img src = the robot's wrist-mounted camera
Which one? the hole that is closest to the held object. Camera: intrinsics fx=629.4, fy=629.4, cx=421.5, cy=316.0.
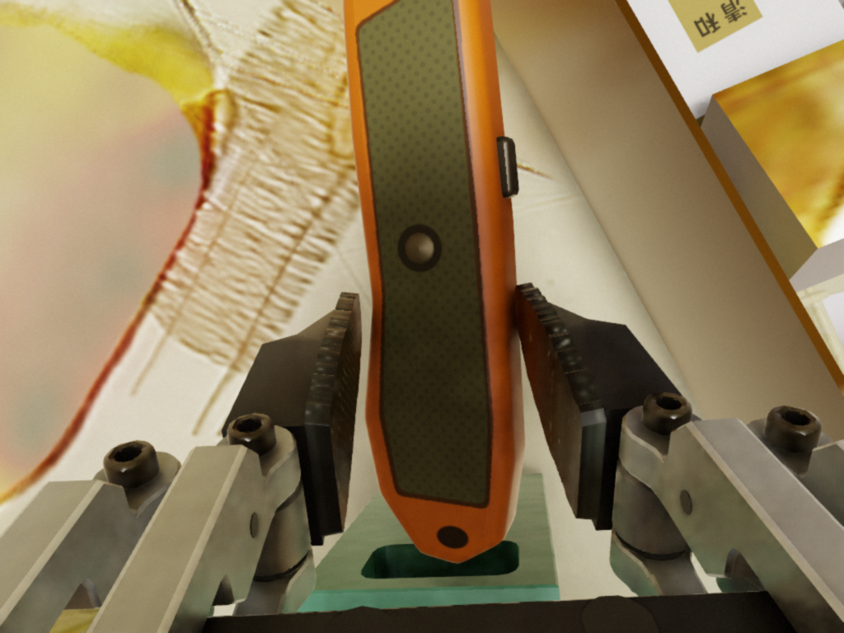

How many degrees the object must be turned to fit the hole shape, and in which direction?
13.1° counterclockwise
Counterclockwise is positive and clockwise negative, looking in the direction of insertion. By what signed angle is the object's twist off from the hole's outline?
-13.1°
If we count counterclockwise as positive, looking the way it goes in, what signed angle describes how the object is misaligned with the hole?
-13.1°
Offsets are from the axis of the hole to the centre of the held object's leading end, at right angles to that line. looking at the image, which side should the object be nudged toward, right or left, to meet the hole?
left
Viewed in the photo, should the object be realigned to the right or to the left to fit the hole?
Left
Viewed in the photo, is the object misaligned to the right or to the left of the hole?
Right
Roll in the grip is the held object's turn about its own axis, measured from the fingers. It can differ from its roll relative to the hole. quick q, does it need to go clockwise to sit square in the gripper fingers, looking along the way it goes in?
no
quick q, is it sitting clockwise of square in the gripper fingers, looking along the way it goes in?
yes
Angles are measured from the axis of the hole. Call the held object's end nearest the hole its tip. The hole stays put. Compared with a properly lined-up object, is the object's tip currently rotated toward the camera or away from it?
The tip is rotated 9.2° away from the camera.
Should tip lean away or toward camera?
toward
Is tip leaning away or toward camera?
away
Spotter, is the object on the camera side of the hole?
Yes
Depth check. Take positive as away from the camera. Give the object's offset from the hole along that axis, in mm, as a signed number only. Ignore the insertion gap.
-8.9
